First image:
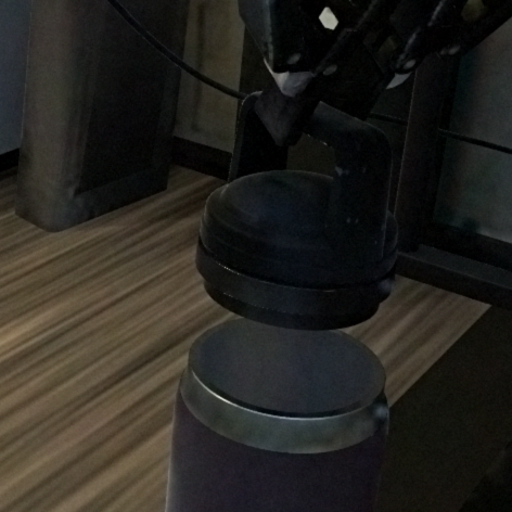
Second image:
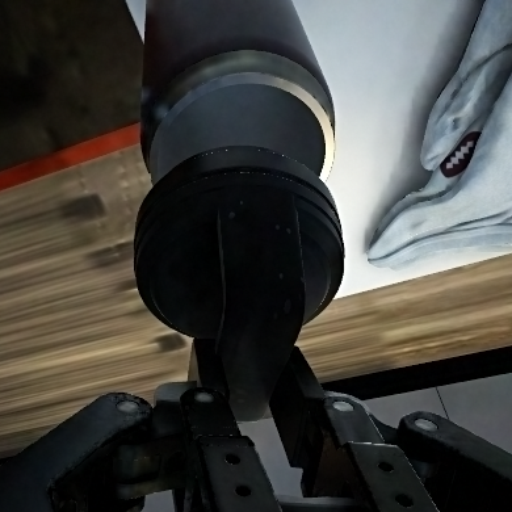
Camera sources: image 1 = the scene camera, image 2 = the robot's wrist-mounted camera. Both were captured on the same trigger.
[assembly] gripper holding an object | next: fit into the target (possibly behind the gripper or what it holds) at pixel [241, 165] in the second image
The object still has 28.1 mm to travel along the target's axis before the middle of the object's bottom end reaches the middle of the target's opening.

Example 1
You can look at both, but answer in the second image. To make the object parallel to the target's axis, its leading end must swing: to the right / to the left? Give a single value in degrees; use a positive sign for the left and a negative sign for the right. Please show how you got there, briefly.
Leading end at (234, 222)
50 mm back along its center line: (241, 320)
If it were straight, that would be at (247, 318)
The difference has a component of 6.3 px to the left
At about 2.99 px/mm, that's 6.3 / 2.99 = 2.1 mm
Its back end leans asin(2.1 / 50) = 2° that way, so its leading end points to the right
=> 2

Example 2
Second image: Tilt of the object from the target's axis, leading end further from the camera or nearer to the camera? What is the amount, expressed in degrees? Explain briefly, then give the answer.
If it were straight, the object would be seen about 40° from end-on
It's seen about 41° from end-on
Its back end leans 41 - 40 = 1° further from the camera, so its leading end points nearer to the camera
=> nearer, 1°

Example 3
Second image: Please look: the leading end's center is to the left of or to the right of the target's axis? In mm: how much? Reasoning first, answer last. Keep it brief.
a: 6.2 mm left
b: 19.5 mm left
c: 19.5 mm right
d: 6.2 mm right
Leading end at (234, 222), target at (241, 165)
Gap along the axis ≈ 28.1 mm
Pushed straight in, it lands at (228, 180)
Its miss has a component of 14.7 px to the left
Scale that way ≈ 2.38 px/mm
Offset = 14.7 / 2.38 = 6.2 mm
=> a

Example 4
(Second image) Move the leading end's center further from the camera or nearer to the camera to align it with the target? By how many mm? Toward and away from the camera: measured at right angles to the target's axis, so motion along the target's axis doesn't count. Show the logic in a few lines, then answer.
The second image: leading end at (234, 222), target at (241, 165)
The first image: leading end at (291, 289), target at (287, 363)
Let g be the gap along the axis, d the offset away from the second image's camera, and s the offset to the right in the second image
s ≈ -6.2 mm
In the second image it looks 21.1 mm out along the axis: 0.57 g + 0.82 d + 0.02 s = 21.1
In the first image it looks 28.6 mm out along the axis: 0.86 g + 0.28 d - 0.42 s = 28.6
Solving: g = 28.2 mm, d = 6.3 mm
=> nearer, 6.3 mm
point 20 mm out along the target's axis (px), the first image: (292, 318)
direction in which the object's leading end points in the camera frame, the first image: [-0.10, 0.93, 0.34]
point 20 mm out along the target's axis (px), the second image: (246, 194)
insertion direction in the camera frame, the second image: [-0.03, -0.76, 0.65]
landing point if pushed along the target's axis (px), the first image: (283, 351)
